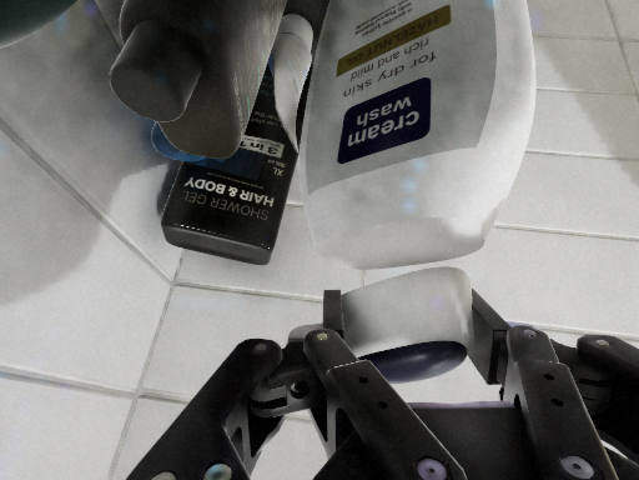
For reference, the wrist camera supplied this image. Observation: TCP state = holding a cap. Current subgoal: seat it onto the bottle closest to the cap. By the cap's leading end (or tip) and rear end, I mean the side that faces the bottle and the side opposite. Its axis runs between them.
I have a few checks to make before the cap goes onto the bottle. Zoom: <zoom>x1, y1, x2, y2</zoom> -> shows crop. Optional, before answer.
<zoom>250, 130, 600, 480</zoom>
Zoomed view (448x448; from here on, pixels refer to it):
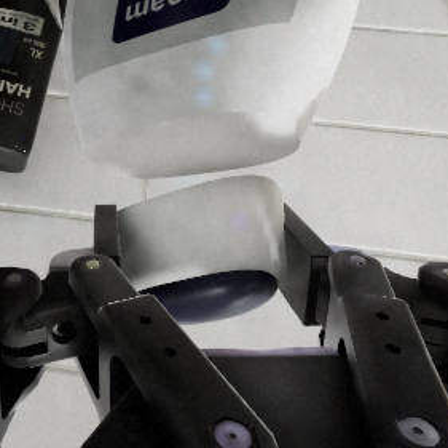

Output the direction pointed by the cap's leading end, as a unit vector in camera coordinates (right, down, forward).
[-0.01, -0.82, 0.57]

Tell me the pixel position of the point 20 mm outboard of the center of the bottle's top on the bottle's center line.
[180, 218]

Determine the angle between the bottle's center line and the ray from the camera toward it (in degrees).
63°

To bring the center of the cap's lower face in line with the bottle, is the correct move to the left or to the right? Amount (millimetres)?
left, 2.3 mm

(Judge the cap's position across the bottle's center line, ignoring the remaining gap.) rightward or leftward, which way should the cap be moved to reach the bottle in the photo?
leftward

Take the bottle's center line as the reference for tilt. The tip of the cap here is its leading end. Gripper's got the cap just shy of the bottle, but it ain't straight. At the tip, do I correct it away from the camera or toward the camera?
Toward

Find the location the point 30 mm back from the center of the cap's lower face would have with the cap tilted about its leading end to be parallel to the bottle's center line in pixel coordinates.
[184, 306]

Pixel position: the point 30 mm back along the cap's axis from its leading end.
[201, 304]

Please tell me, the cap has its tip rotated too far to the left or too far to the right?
Too far to the left.

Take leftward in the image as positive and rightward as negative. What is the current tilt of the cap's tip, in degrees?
9°

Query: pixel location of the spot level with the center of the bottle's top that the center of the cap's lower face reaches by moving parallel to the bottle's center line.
[189, 193]

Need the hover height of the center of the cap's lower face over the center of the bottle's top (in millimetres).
6.7 mm

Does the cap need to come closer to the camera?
Yes.

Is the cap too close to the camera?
No.

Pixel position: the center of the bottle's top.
[183, 150]

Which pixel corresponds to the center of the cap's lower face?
[188, 212]

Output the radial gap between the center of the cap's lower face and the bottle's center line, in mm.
31.7 mm
